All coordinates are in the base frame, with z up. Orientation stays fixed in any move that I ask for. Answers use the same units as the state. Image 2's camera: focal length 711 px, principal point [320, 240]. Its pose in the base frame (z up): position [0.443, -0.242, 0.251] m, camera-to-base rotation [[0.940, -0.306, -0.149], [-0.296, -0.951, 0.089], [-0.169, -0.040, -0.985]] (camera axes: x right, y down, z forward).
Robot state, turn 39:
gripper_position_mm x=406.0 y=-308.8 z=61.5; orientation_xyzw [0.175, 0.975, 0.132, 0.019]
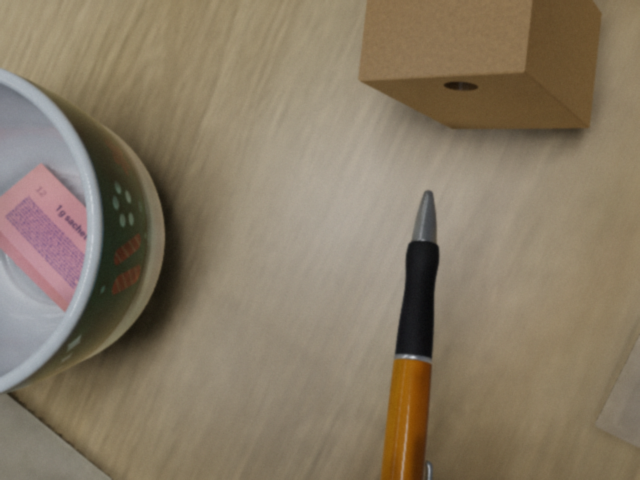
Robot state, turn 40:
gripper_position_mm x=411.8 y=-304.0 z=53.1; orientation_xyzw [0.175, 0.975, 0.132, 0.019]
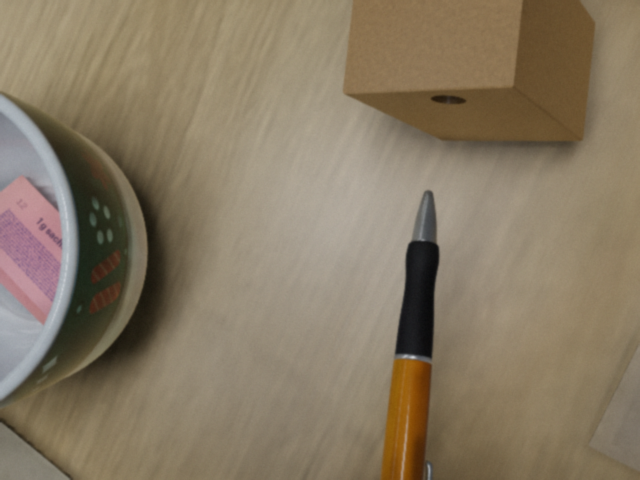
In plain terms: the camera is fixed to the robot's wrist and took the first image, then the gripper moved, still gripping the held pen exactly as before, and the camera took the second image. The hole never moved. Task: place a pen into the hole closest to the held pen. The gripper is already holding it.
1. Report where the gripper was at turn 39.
x=406.0 y=-308.8 z=61.5
